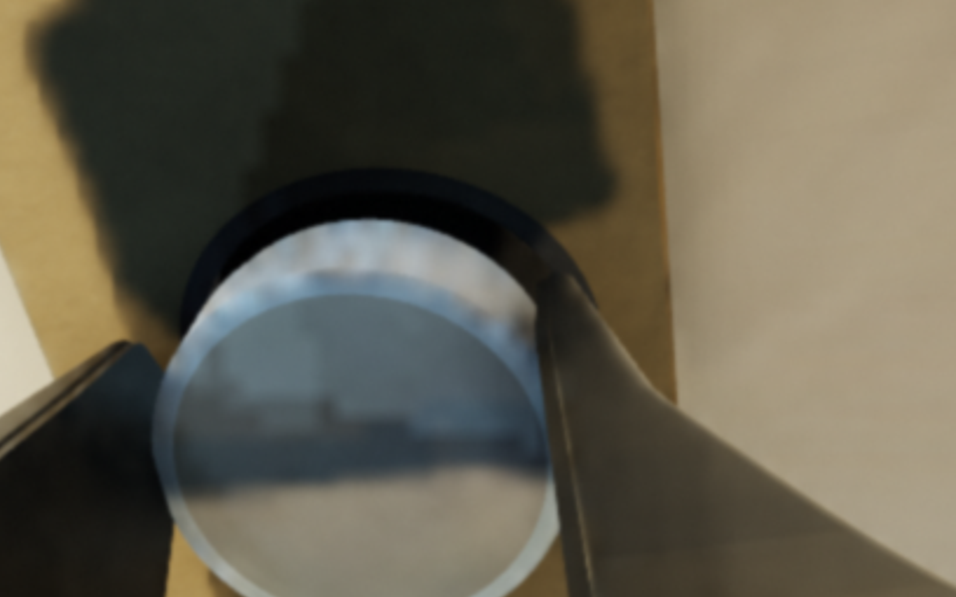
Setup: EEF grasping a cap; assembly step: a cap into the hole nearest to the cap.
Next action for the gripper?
Tilt the cap's tail end 3° right and 11° farther from the camera, pivoting on its leading end. Move the cap 3 mm farther from the camera. Then slide it straight in.
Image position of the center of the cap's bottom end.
(376, 395)
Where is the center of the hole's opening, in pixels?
(388, 356)
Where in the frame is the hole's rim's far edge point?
(367, 492)
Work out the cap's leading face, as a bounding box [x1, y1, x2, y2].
[194, 220, 564, 551]
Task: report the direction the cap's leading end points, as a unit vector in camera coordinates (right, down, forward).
[0.13, -0.42, 0.90]
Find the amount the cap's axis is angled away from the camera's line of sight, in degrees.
28°
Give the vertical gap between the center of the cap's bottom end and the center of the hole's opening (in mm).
10 mm
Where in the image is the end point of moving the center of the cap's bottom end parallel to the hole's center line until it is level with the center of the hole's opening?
(385, 335)
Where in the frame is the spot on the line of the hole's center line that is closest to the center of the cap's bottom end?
(379, 416)
